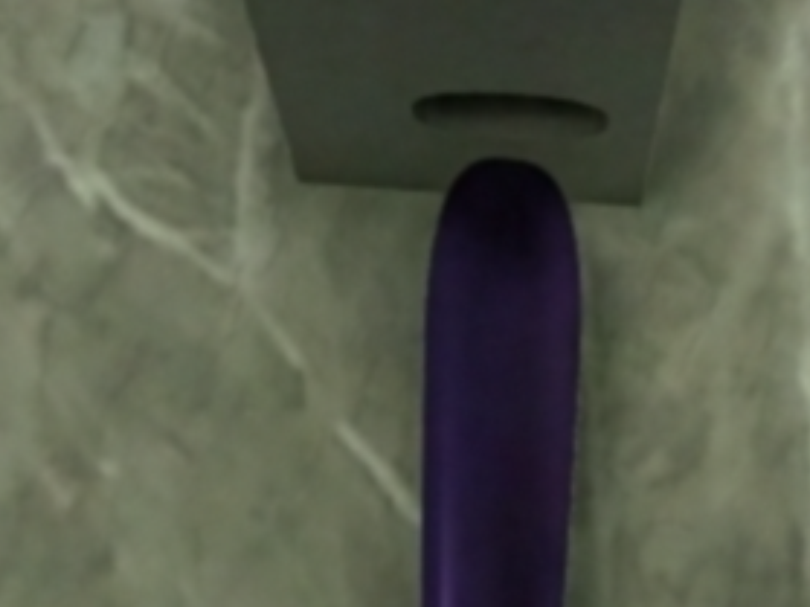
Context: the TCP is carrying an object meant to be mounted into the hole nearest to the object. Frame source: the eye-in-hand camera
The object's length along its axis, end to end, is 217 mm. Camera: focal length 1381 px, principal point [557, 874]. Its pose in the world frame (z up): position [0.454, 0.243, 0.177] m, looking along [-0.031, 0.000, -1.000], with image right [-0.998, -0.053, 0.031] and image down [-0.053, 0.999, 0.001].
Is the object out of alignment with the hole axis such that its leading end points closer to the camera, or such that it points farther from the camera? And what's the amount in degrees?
Farther, 2°
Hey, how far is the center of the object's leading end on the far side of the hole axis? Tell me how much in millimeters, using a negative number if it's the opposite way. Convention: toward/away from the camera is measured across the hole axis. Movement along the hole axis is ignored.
-4.5
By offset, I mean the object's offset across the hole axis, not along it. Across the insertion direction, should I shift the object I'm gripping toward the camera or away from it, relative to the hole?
I should shift it away from the camera.
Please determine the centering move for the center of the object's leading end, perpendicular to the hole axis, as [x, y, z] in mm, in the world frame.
[0.1, 0.0, -4.5]
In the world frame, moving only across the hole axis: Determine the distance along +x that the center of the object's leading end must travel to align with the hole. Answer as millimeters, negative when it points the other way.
0.1
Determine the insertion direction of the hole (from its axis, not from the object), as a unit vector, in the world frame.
[0.00, -1.00, 0.00]
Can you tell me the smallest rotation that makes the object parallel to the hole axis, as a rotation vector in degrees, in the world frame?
[-2, 0, -1]
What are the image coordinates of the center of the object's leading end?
[507, 162]
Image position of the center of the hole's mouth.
[510, 116]
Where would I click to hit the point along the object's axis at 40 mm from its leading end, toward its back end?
[491, 520]
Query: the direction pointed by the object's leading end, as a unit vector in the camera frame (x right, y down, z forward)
[0.04, -1.00, 0.03]
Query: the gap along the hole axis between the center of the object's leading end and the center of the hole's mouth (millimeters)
7.5 mm
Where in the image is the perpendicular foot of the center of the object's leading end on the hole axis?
[507, 182]
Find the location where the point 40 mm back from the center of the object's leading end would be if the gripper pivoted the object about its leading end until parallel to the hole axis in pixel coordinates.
[488, 523]
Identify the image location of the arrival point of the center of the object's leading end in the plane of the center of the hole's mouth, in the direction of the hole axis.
[511, 94]
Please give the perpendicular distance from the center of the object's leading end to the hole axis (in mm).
4.5 mm
